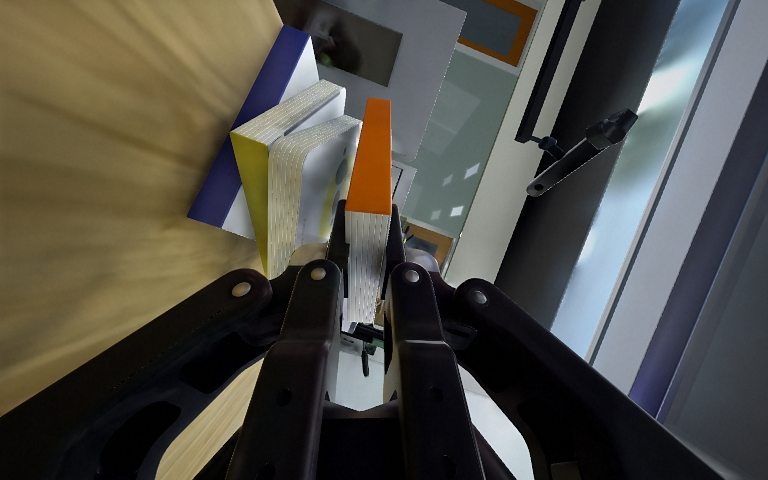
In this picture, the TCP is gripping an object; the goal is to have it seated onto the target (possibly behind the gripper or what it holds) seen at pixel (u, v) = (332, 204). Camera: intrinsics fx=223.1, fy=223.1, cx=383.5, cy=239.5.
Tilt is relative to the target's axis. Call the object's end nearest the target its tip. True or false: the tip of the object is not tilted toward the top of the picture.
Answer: True
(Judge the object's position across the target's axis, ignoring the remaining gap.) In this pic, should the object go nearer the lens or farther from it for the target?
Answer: Farther
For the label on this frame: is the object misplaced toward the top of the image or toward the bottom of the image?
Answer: Top
